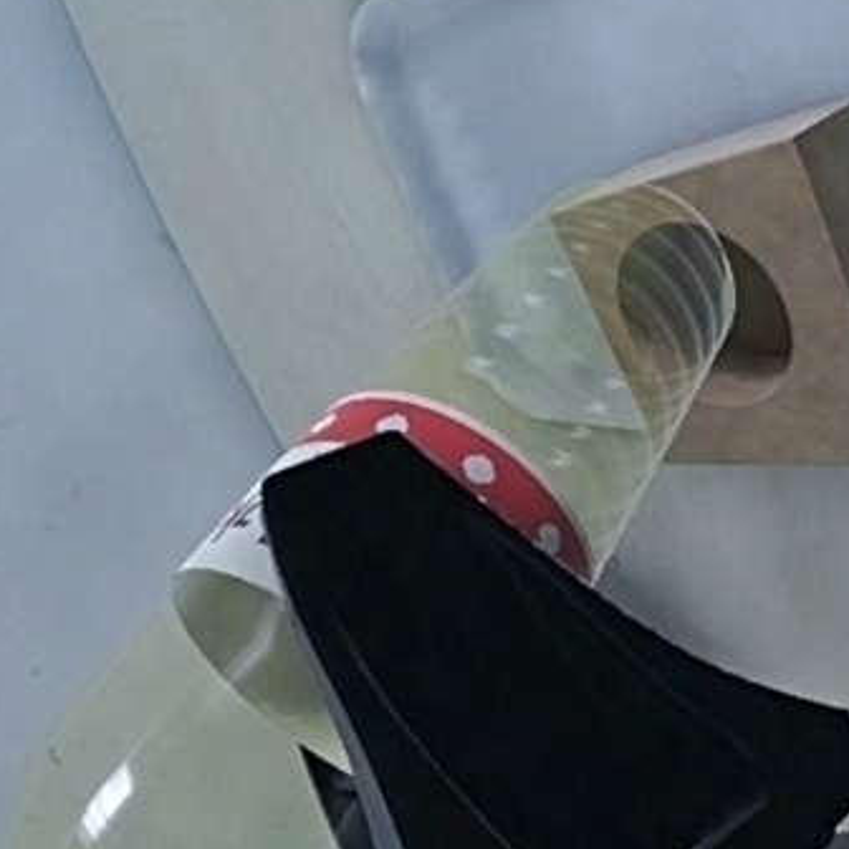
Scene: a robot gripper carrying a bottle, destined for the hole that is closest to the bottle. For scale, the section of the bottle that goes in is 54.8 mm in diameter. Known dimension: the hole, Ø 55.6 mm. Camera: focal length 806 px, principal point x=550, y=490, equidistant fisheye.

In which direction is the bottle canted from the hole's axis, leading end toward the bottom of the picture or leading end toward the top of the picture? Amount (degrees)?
11° up
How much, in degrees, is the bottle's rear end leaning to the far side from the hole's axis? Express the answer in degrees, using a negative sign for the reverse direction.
-10
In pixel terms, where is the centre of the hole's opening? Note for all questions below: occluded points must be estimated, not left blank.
x=700, y=318
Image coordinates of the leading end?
x=642, y=261
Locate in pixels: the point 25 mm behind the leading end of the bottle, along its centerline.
x=605, y=309
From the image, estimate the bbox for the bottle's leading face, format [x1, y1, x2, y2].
[561, 180, 727, 336]
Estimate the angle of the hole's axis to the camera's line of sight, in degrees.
43
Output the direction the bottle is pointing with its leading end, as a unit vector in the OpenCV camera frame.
[0.42, -0.65, 0.63]
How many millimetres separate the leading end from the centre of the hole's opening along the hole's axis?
9.9 mm
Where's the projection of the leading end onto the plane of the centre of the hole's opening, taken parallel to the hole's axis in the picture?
x=663, y=247
